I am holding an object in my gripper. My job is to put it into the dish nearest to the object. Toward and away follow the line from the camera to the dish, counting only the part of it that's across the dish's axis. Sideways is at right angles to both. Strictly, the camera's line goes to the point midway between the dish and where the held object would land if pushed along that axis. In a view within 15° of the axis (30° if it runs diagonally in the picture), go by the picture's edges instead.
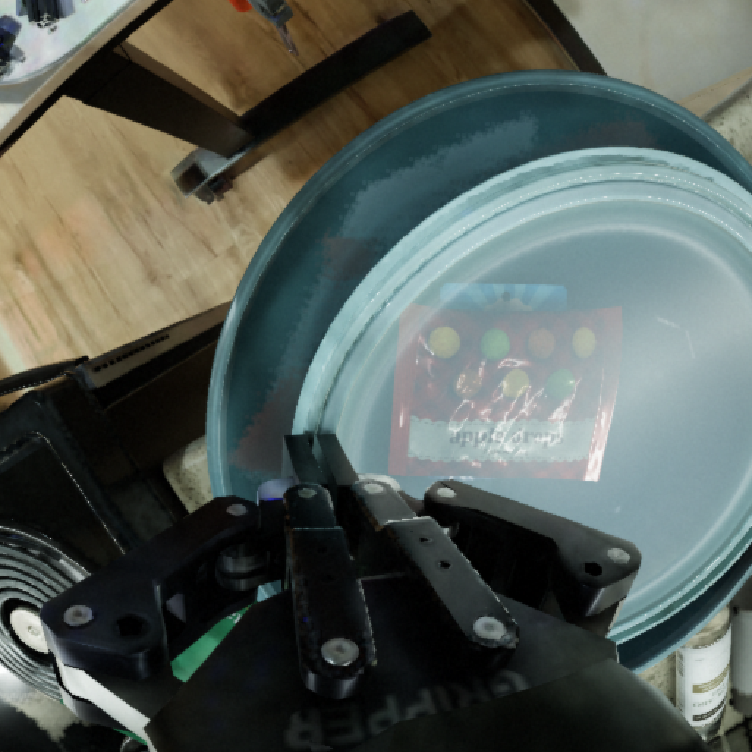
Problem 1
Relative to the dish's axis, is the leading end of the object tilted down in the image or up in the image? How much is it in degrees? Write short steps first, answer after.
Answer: Leading end at x=575, y=480
10 mm back along its center line: x=582, y=497
If it were straight, that would be at x=583, y=492
The difference has a component of 3.6 px down in the image
At about 2.78 px/mm, that's 3.6 / 2.78 = 1.3 mm
Its back end leans asin(1.3 / 10) = 7° that way, so its leading end points up in the image
So: Up, 7°
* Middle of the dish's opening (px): x=564, y=463
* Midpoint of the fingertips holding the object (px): x=307, y=461
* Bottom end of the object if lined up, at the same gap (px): x=575, y=480
